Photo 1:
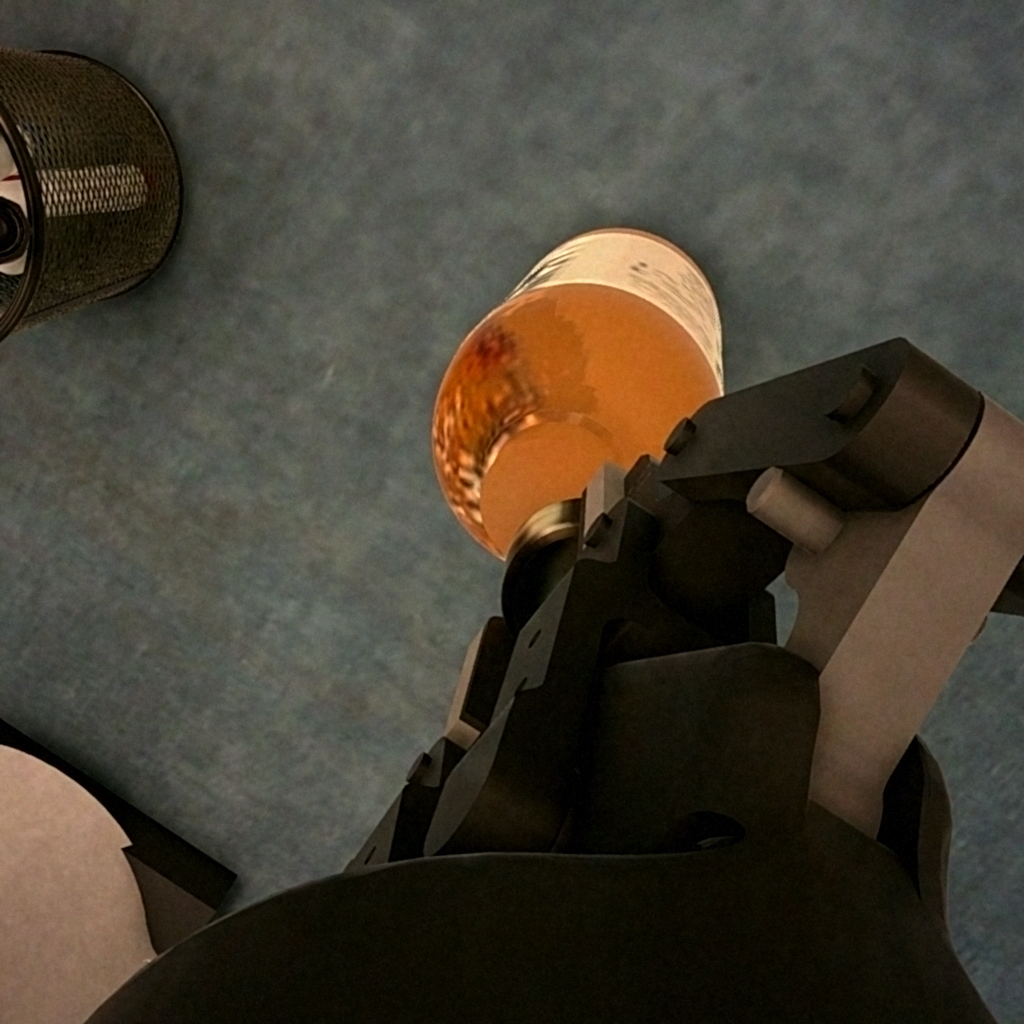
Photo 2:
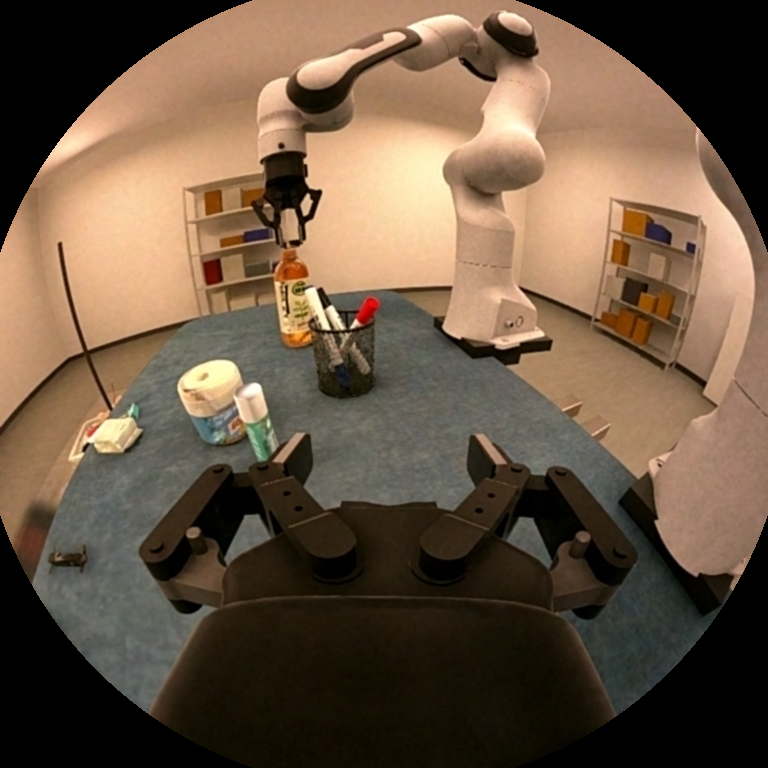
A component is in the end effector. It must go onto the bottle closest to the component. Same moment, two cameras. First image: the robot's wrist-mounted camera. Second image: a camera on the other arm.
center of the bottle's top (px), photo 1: x=547, y=508
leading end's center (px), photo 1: x=585, y=572
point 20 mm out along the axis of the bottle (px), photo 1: x=532, y=548
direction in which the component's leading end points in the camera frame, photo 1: [0.04, -0.34, 0.94]
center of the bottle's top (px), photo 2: x=289, y=250
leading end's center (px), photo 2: x=292, y=248
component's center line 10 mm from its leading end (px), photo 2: x=291, y=243
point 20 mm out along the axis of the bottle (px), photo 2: x=288, y=239
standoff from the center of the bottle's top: 2.4 mm
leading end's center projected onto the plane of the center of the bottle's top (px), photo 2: x=292, y=249
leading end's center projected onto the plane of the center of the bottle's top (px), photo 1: x=587, y=567
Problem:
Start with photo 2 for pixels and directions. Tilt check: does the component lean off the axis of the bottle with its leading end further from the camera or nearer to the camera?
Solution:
nearer
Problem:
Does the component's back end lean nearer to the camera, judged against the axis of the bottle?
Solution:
no
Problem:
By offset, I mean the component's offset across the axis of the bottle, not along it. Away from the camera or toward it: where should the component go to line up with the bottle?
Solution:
Toward it
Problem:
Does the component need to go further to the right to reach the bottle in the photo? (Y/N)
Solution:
N
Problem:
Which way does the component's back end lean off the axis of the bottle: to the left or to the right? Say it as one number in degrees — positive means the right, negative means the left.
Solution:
-3.9
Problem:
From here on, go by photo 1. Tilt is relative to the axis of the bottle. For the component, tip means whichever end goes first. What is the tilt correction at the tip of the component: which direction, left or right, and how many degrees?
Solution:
Right, 6.8°
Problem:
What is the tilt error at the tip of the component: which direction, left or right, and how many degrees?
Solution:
Left, 6.8°
